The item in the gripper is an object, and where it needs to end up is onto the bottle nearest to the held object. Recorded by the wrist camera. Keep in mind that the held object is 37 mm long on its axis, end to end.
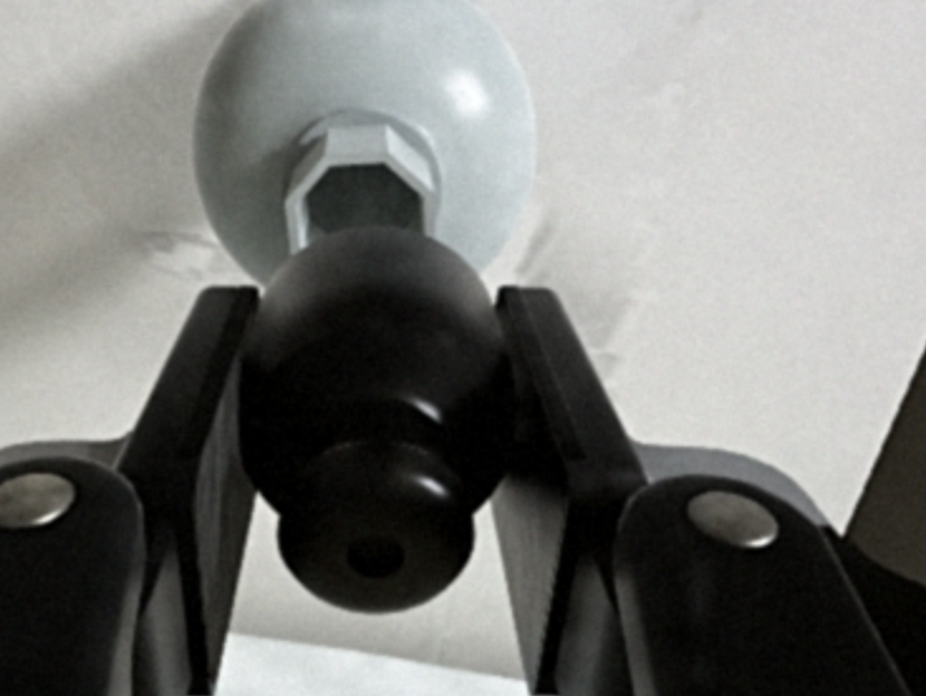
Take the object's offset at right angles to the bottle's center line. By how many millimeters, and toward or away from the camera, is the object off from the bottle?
3 mm away from the camera.
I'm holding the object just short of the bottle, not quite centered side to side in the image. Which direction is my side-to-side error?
Rightward.
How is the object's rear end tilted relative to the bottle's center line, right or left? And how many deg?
0.4 degrees left
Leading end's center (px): (376, 337)
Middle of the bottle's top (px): (361, 227)
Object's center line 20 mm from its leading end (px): (376, 434)
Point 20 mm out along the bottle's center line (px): (360, 282)
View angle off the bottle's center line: 19.4 degrees
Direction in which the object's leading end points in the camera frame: [0.00, -0.51, 0.86]
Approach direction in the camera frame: [-0.01, -0.51, 0.86]
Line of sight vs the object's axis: 27.0 degrees
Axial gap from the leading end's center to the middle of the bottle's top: 29 mm
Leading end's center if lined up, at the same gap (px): (359, 313)
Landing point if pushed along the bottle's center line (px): (374, 247)
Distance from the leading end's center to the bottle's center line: 4 mm
